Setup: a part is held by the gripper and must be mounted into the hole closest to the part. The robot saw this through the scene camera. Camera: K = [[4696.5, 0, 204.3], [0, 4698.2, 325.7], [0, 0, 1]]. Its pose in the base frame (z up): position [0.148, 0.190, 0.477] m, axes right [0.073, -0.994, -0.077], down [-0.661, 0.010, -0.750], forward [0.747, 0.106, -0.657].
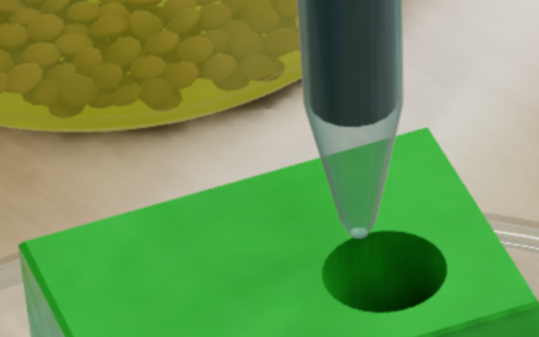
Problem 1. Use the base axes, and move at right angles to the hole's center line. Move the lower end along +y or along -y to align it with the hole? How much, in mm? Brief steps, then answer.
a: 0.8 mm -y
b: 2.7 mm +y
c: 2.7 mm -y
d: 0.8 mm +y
Move right ≈ 2.4 mm, along [0.09, -1.00, 0.00]
Move farther from the camera ≈ -3.8 mm, along [1.00, 0.09, 0.00]
y: 2.4 × -1.0 + -3.8 × 0.09 = -2.7 mm
Answer: c

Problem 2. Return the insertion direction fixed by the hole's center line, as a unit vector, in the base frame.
[0.00, 0.00, -1.00]

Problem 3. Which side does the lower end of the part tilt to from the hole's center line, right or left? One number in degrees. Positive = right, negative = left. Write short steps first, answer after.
Lower end at (359, 232)
20 mm back along its center line: (353, 85)
If it were straight, that would be at (348, 87)
The difference has a component of 4.8 px right
At about 9.51 px/mm, that's 4.8 / 9.51 = 0.5 mm
Its tail end leans asin(0.5 / 20) = 1° that way, so its lower end points left
Answer: -1

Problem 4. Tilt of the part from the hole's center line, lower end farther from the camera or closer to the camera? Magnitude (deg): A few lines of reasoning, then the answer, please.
If it were straight, the part would be seen about 50° from end-on
It's seen about 51° from end-on
Its tail end leans 51 - 50 = 1° farther from the camera, so its lower end points closer to the camera
Answer: 1° closer

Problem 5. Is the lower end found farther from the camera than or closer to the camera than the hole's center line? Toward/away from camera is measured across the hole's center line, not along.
farther

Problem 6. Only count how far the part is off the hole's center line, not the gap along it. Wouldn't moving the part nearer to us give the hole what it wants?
Yes
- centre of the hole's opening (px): (384, 271)
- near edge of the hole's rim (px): (387, 312)
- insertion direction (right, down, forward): [0.08, 0.75, 0.66]
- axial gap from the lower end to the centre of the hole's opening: 2.4 mm
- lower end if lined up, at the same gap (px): (383, 254)
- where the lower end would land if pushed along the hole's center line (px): (360, 249)
